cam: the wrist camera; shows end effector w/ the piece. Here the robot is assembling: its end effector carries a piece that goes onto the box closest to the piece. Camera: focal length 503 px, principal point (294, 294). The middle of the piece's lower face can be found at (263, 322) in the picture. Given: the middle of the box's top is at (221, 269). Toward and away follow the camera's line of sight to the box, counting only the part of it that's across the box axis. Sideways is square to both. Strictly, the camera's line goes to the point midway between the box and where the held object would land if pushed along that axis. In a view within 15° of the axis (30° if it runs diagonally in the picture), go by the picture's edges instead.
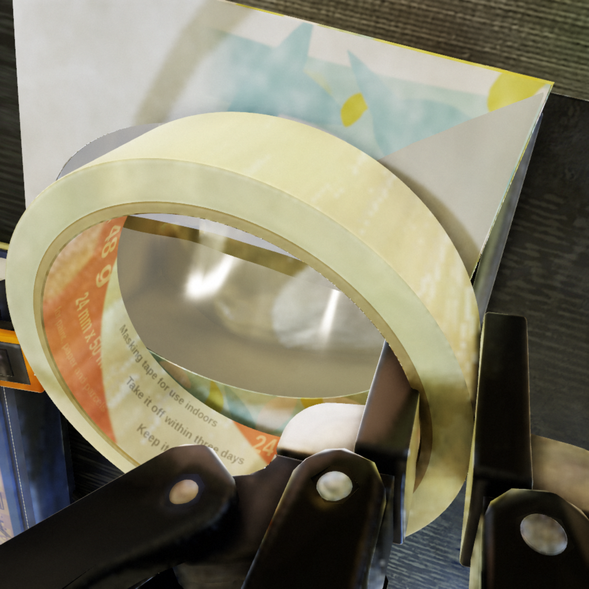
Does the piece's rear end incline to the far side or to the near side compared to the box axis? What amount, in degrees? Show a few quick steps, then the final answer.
If it were straight, the piece would be seen about 34° from end-on
It's seen about 45° from end-on
Its rear end leans 45 - 34 = 11° to the far side, so its leading end points to the near side
So: 11° to the far side
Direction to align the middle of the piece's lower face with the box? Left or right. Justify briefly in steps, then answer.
Leading end at (263, 322), box at (221, 269)
Gap along the axis ≈ 10.2 mm
Pushed straight on, it lands at (275, 303)
Its miss has a component of 63.5 px right
Scale that way ≈ 4.09 px/mm
Offset = 63.5 / 4.09 = 15.5 mm
So: Left
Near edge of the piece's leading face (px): (400, 175)
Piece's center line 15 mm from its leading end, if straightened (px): (240, 357)
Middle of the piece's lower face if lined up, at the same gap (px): (204, 286)
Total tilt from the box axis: 10°
